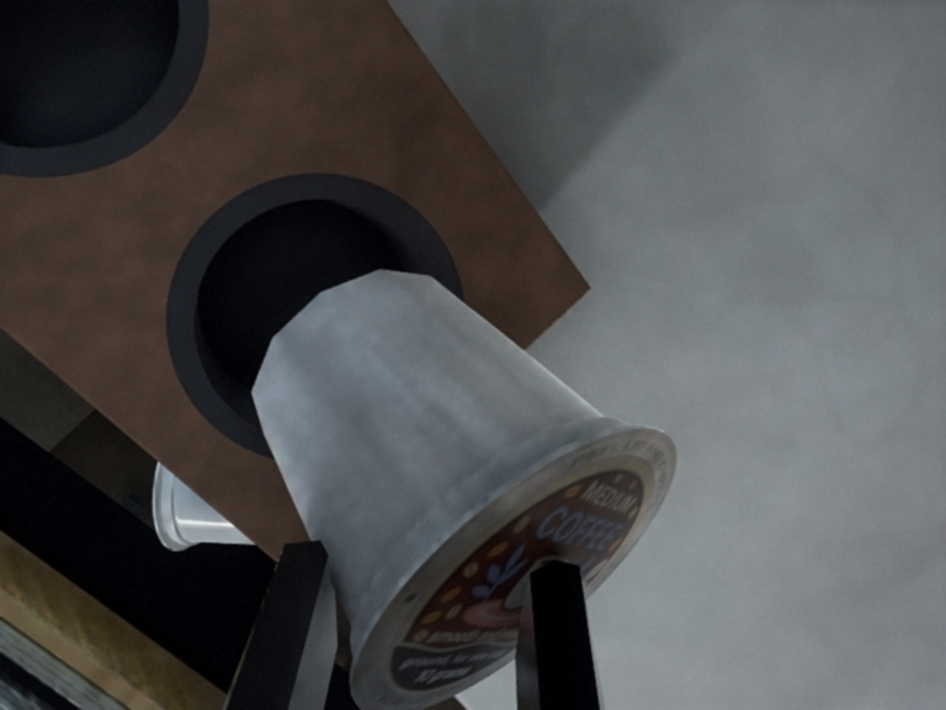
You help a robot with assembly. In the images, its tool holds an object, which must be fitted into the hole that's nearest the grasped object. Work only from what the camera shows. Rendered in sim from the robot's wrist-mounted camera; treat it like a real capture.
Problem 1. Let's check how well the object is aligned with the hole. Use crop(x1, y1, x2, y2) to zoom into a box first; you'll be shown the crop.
crop(0, 10, 580, 590)
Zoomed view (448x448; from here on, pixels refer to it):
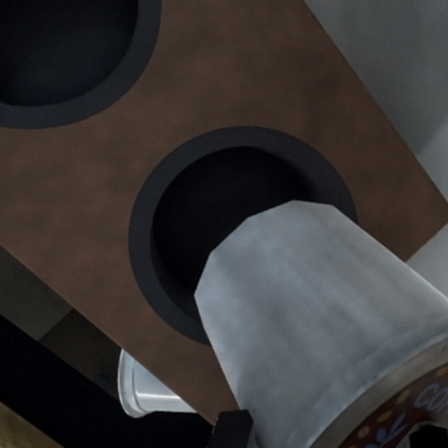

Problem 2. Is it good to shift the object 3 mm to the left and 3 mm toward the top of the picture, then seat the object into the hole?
No. Swing the object's tail end 18 deg to the left and 27 deg toward the top of the picture, pivoting on its leading end. Then make that move, and slide it straight in.

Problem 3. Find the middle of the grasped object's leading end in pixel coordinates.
(278, 272)

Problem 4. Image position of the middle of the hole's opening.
(251, 243)

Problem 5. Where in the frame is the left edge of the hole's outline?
(150, 249)

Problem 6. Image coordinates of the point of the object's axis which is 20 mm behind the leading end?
(327, 335)

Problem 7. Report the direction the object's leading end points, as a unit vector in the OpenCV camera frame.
[-0.57, -0.60, 0.57]

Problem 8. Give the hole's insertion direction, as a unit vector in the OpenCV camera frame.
[-0.34, -0.21, 0.92]

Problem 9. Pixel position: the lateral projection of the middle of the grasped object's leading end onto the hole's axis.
(264, 258)

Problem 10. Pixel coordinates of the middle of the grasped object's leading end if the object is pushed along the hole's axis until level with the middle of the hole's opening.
(263, 256)
